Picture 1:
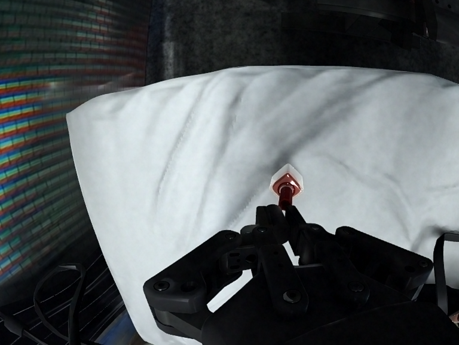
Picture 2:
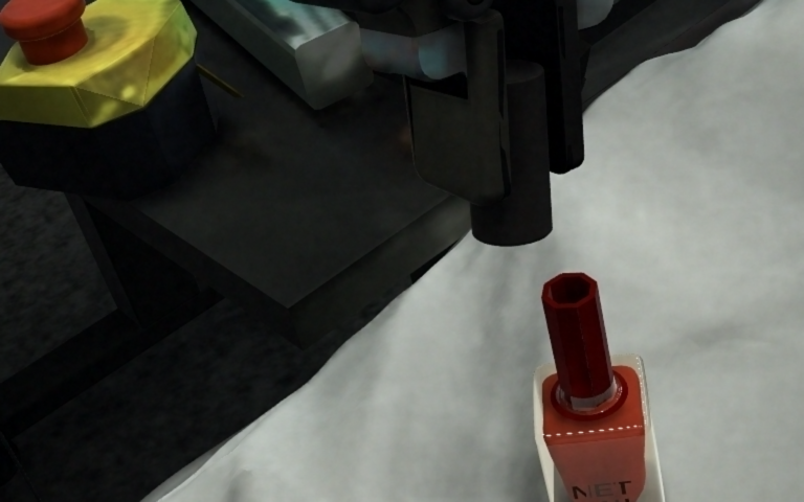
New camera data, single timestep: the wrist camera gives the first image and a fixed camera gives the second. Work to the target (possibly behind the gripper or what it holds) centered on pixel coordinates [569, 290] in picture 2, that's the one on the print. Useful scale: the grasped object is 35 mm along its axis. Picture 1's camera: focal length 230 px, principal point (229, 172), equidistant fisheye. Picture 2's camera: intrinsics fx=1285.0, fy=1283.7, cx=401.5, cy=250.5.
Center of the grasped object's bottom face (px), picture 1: (271, 213)
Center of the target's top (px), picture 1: (285, 204)
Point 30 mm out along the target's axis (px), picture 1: (283, 222)
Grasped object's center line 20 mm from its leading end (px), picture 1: (276, 224)
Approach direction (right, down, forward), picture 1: [0.26, -0.33, 0.91]
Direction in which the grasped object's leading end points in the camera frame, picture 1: [0.01, -0.25, 0.97]
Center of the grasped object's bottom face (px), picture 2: (512, 230)
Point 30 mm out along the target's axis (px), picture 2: (548, 180)
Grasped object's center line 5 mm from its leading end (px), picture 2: (510, 208)
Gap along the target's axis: 0.0223 m
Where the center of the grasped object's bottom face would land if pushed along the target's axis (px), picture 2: (529, 310)
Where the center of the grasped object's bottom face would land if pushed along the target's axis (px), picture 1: (274, 201)

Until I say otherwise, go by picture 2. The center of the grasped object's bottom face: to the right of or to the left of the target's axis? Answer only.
Left

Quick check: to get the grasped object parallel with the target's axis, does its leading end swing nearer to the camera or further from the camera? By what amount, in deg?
13° further

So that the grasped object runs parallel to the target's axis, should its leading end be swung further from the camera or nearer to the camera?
Further

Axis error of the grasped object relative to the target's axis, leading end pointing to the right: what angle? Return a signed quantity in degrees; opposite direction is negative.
-7

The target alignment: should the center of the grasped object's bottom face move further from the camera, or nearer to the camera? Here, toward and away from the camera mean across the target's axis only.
Further

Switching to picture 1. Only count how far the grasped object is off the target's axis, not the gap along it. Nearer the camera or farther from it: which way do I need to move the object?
Farther from it.

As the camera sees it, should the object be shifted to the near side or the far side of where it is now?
the far side
